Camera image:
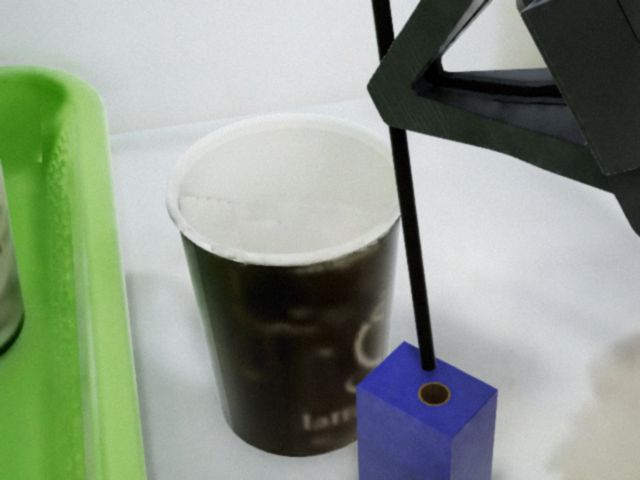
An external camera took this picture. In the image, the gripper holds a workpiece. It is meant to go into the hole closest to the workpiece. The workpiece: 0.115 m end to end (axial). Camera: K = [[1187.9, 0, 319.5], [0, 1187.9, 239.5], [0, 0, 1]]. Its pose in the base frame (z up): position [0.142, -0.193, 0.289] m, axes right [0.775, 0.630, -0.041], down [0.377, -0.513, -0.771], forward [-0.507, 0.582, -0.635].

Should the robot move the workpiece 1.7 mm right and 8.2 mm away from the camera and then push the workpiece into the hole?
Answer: No. That move goes the wrong way. Tilt the workpiece's top 7° right and 5° towards the camera, pivoting on its lower end. Move the workpiece 1.7 mm right and 8.2 mm towards the camera. Then guide it straight in.
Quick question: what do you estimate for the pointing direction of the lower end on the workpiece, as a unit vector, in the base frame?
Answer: [0.15, -0.01, -0.99]
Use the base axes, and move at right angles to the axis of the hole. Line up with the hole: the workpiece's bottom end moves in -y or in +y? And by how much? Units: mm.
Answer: -y, 5.9 mm
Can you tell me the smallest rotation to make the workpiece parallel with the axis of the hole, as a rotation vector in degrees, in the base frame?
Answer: [1, 9, 0]
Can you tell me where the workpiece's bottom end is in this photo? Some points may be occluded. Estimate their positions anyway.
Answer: [429, 366]
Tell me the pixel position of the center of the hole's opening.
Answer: [434, 394]
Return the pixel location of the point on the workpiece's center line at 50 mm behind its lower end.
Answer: [409, 217]
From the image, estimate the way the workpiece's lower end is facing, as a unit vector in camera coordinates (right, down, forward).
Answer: [0.15, 0.82, 0.55]
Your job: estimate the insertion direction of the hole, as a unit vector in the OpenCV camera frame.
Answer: [0.04, 0.77, 0.64]
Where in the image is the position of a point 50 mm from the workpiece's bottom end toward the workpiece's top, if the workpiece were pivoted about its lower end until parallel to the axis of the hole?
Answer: [432, 227]
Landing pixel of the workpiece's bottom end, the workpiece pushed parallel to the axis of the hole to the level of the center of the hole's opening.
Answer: [428, 372]
